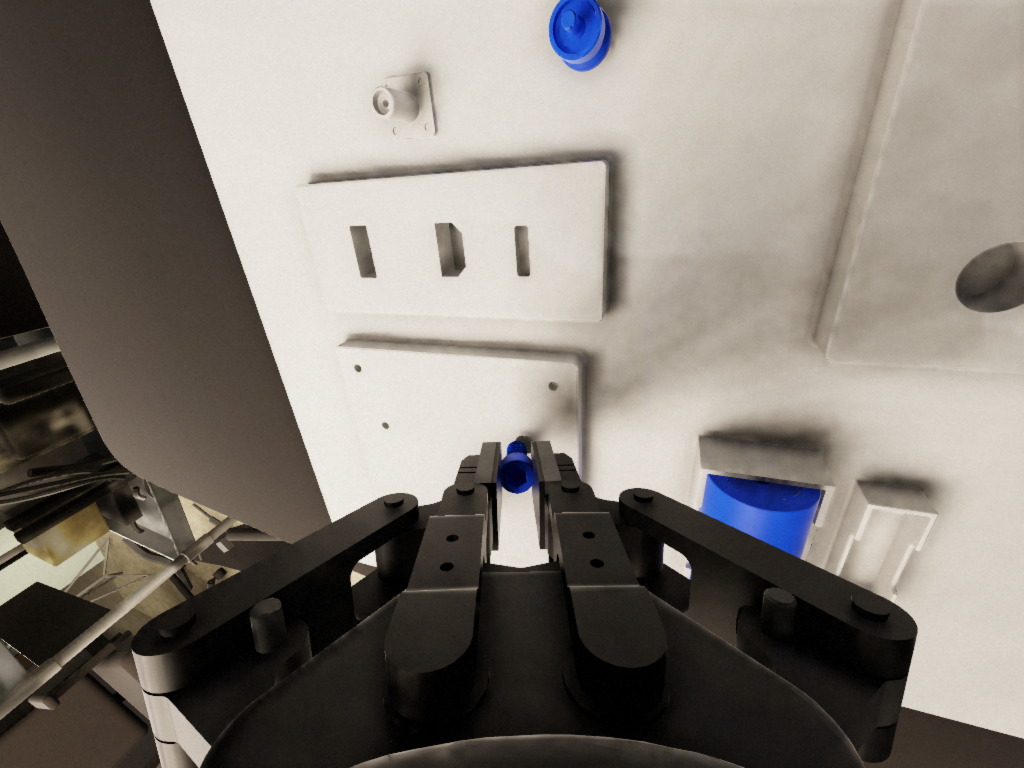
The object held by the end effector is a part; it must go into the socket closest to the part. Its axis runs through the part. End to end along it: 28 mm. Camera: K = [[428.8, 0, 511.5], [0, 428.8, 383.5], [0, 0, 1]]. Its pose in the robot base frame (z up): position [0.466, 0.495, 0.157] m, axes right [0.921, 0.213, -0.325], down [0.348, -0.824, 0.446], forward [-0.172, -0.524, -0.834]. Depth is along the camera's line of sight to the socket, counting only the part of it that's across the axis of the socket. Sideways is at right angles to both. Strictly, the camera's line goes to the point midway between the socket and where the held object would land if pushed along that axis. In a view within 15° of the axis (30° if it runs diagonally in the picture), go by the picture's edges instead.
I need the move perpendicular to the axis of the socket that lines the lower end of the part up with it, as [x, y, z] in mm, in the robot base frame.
[2.2, 0.7, 0.0]
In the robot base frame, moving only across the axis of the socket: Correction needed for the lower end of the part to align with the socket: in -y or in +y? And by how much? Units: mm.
+y, 0.7 mm
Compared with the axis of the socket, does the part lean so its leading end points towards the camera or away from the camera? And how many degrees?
Away, 22.7 degrees
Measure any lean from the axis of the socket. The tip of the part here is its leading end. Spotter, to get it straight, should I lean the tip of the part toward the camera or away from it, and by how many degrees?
Toward the camera, 22.7°
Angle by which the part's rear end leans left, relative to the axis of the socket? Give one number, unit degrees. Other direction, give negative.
-9.9
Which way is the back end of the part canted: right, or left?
It's canted right.
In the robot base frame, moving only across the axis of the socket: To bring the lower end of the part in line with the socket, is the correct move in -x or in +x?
+x
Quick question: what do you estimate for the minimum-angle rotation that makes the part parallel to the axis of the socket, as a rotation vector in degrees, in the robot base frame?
[21, -14, 0]
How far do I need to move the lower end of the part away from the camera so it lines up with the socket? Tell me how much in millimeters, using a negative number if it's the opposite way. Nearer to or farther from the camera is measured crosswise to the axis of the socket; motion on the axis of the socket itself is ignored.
-1.0
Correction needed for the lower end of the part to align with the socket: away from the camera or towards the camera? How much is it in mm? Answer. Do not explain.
Towards, 1.0 mm
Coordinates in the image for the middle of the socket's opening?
(524, 444)
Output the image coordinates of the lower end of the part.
(516, 449)
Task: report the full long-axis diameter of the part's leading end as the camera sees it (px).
20 px
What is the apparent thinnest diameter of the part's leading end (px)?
19 px
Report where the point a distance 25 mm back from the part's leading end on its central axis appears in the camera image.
(516, 473)
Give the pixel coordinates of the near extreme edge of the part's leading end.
(520, 440)
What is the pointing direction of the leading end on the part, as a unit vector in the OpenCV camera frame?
[0.01, -0.20, 0.98]
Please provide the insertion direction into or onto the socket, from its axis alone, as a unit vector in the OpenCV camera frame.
[0.32, -0.45, 0.83]
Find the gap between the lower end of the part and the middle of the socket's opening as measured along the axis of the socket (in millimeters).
4.1 mm
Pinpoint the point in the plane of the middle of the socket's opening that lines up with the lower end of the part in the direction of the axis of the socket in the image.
(519, 444)
